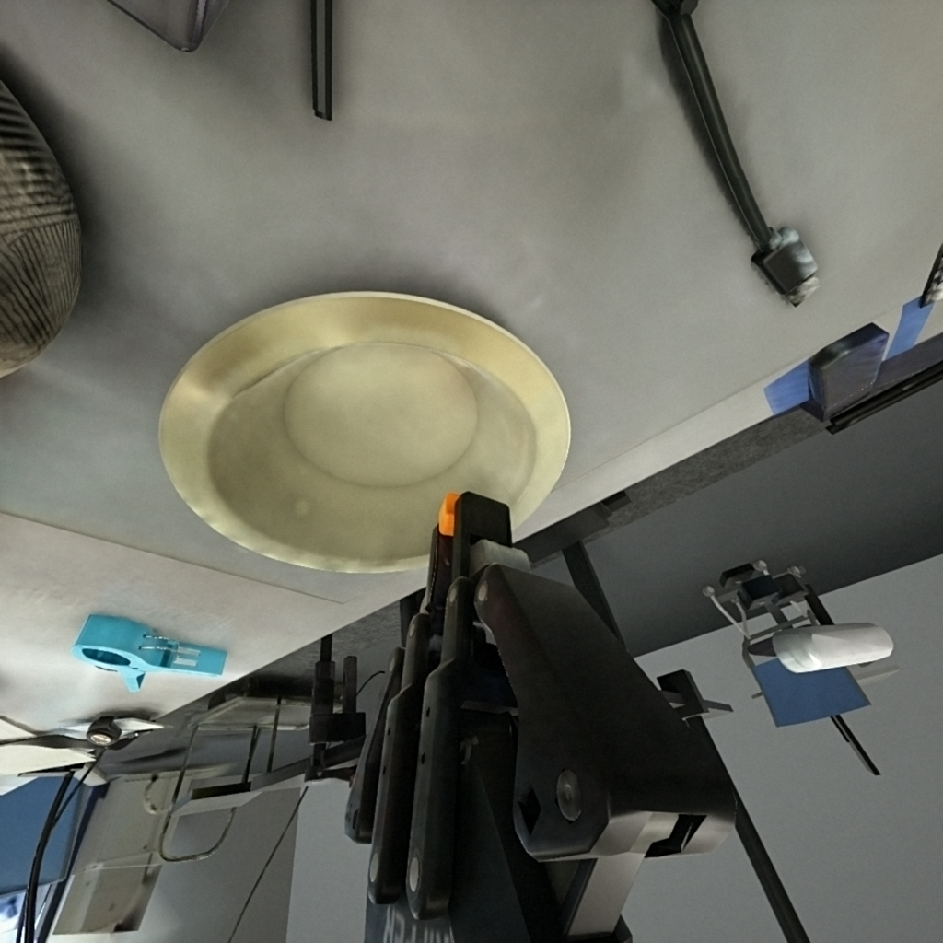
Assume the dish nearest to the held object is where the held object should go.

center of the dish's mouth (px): (389, 482)
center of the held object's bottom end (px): (465, 504)
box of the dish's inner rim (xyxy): [211, 344, 538, 559]
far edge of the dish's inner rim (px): (407, 557)
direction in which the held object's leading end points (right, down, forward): [-0.13, -0.76, 0.63]
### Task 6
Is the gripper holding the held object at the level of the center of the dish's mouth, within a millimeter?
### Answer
no
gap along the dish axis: 13 mm
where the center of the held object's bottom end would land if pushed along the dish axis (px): (460, 481)
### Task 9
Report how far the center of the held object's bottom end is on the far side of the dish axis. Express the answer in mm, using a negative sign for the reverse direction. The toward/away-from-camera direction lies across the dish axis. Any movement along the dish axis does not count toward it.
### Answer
+5
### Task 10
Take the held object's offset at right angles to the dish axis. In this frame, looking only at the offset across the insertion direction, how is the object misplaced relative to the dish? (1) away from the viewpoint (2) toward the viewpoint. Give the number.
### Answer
1
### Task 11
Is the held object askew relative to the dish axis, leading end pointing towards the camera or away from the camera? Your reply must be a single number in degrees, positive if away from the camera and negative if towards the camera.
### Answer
-1.5
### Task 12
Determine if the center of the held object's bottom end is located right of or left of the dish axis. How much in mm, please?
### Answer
31 mm right
